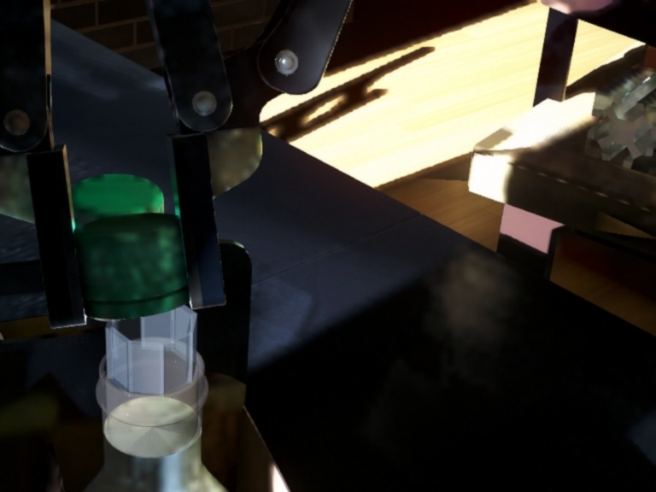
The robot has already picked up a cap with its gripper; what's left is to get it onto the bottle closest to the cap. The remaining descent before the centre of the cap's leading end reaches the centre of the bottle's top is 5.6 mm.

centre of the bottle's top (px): (151, 320)
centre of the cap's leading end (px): (137, 301)
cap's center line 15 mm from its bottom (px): (128, 236)
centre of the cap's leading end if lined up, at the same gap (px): (151, 299)
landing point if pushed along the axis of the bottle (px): (137, 323)

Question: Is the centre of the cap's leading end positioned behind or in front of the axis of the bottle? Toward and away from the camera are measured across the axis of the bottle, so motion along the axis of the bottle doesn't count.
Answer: in front

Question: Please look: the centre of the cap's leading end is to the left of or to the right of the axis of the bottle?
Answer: left

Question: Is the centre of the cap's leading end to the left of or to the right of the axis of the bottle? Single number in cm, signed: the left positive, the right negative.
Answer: 0.30

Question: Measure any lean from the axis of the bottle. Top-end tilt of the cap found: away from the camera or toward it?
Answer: The top end is tilted 17° away from the camera.

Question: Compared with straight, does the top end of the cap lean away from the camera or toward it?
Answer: away

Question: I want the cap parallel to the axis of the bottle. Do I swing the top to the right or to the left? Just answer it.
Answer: right
